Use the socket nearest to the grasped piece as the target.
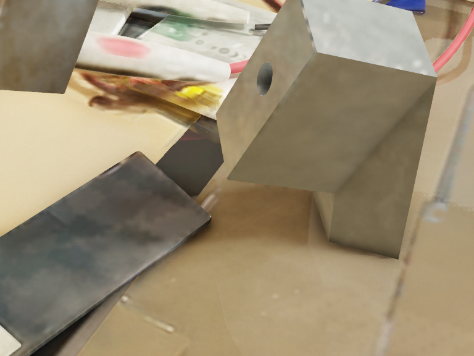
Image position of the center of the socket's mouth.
(264, 78)
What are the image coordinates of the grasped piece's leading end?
(225, 72)
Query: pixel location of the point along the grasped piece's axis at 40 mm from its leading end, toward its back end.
(108, 54)
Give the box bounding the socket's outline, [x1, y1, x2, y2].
[256, 61, 272, 96]
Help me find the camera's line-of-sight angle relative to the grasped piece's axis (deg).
56°
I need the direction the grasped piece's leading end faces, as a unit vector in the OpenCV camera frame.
[0.81, 0.05, 0.59]
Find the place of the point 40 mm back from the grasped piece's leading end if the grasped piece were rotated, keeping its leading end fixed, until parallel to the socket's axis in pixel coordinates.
(99, 48)
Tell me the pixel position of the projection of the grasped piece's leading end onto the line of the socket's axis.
(224, 71)
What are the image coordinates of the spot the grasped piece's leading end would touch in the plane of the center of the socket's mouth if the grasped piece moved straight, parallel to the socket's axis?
(264, 79)
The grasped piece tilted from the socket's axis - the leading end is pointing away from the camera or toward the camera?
away
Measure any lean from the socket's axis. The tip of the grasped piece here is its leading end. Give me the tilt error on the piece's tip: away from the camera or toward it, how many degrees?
Away from the camera, 12°
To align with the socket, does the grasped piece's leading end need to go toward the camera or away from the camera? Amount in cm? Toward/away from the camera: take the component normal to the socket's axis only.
away, 0.03 cm
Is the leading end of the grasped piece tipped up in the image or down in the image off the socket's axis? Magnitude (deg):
up, 1°
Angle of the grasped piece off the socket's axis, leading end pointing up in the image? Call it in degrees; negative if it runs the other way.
1
